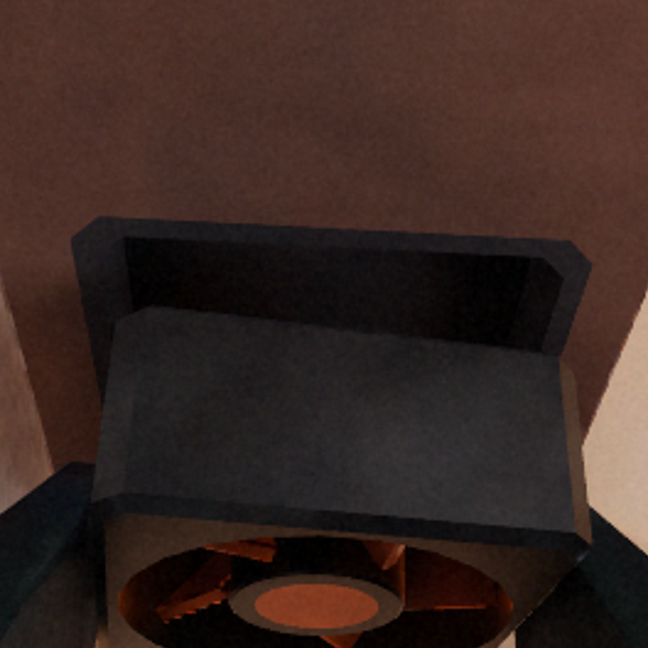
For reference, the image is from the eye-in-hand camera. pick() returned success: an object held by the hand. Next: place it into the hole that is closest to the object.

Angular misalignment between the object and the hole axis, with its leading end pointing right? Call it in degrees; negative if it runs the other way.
0.8
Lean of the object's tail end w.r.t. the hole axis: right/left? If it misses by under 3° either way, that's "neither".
neither
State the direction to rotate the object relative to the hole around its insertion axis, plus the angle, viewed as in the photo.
counterclockwise, 6.5°
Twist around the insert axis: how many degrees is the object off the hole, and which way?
6.5°, clockwise
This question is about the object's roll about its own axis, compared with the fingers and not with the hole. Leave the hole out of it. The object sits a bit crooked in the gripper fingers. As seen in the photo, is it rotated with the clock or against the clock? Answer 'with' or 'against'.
with
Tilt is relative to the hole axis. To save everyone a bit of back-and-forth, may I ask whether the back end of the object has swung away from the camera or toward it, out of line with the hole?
Away
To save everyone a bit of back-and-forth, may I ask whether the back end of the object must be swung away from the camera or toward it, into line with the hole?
Toward
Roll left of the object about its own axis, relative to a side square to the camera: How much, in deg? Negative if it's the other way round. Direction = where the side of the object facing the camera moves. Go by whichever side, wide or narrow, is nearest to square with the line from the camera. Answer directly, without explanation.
-8.4
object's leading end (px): (321,437)
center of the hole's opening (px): (324,396)
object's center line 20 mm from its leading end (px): (316,617)
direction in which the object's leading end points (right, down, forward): [0.00, -0.88, 0.48]
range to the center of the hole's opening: 11.6 cm
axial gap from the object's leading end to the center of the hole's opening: 5.1 mm
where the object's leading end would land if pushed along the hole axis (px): (321,399)
